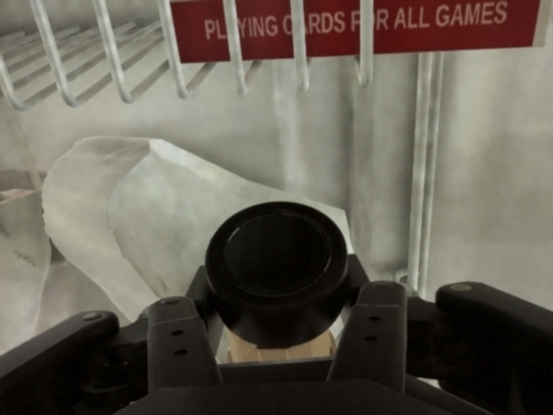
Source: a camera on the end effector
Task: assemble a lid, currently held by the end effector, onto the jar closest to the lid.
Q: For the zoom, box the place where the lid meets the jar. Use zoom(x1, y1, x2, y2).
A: zoom(150, 175, 390, 415)
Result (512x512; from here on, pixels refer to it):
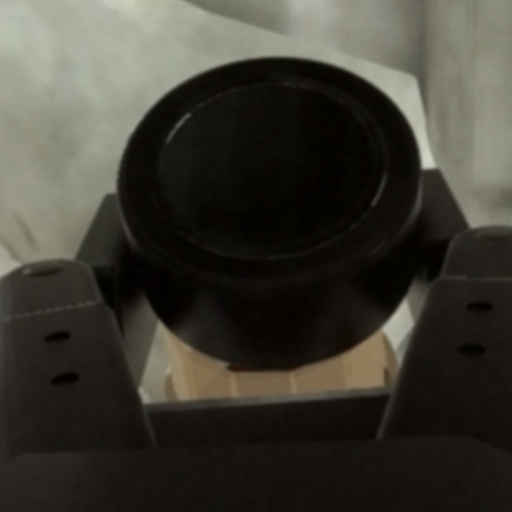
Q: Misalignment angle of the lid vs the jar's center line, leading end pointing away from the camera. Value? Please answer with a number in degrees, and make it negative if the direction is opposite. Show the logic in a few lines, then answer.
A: If it were straight, the lid would be seen about 52° from end-on
It's seen about 36° from end-on
Its top leans 52 - 36 = 16° toward the camera, so its leading end points away from the camera
Answer: 16
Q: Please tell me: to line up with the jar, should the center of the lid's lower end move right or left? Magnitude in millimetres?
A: left, 1.9 mm
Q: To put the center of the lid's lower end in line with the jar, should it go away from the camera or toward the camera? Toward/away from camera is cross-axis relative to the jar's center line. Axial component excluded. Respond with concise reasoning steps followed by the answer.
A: Leading end at [277, 242], jar at [271, 297]
Gap along the axis ≈ 17.3 mm
Pushed straight on, it lands at [286, 326]
Its miss has a component of 30.6 px toward the camera
Scale that way ≈ 4.05 px/mm
Offset = 30.6 / 4.05 = 7.6 mm
Answer: away
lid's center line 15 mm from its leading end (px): [270, 182]
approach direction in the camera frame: [0.09, 0.88, 0.47]
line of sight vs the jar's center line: 49°
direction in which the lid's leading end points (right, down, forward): [0.08, 0.71, 0.70]
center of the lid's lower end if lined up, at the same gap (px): [262, 215]
